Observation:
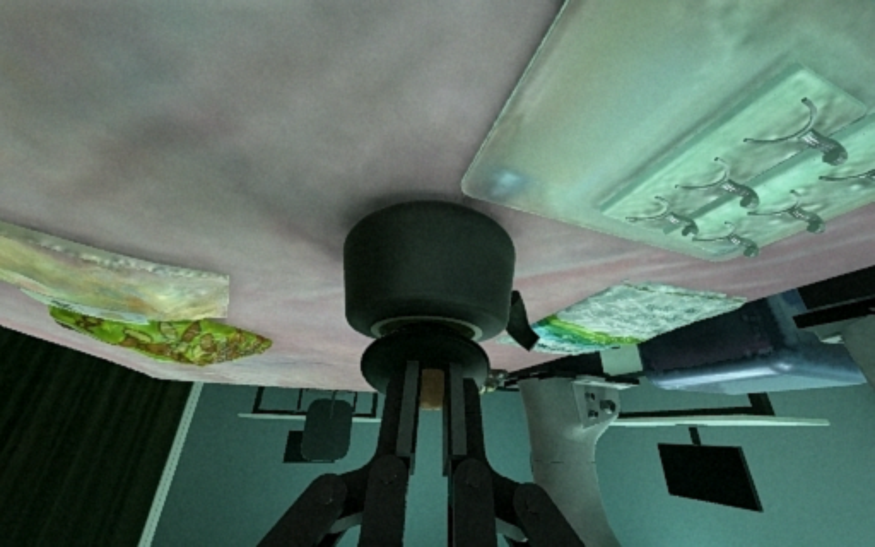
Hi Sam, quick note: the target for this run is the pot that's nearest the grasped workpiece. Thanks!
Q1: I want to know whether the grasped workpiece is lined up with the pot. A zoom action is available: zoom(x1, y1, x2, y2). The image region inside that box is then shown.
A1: zoom(290, 240, 510, 460)
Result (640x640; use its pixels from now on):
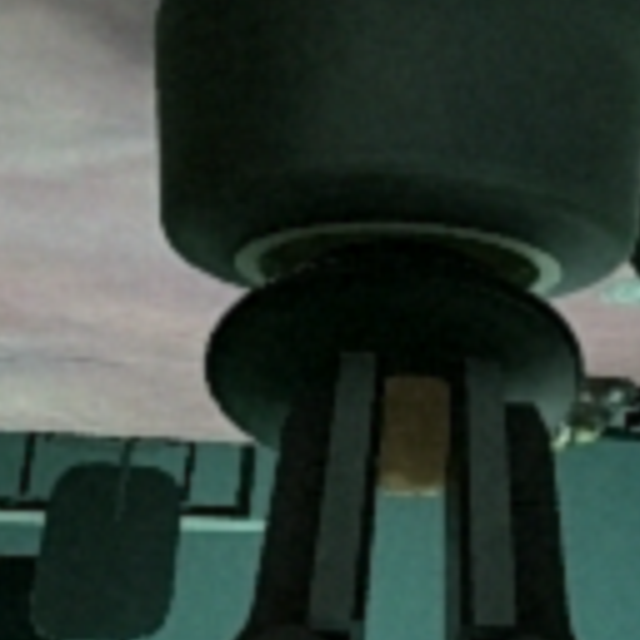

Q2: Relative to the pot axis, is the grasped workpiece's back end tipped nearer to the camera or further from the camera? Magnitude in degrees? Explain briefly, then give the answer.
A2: If it were straight, the grasped workpiece would be seen about 77° from end-on
It's seen about 55° from end-on
Its back end leans 77 - 55 = 22° nearer to the camera, so its leading end points further from the camera
=> 22 deg nearer
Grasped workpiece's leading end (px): (397, 318)
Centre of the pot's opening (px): (398, 274)
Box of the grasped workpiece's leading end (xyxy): [272, 237, 520, 385]
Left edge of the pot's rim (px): (256, 269)
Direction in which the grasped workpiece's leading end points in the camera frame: [0.00, -0.66, 0.75]
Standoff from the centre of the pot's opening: 9.4 mm
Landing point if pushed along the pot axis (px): (399, 264)
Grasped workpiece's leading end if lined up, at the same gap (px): (396, 326)
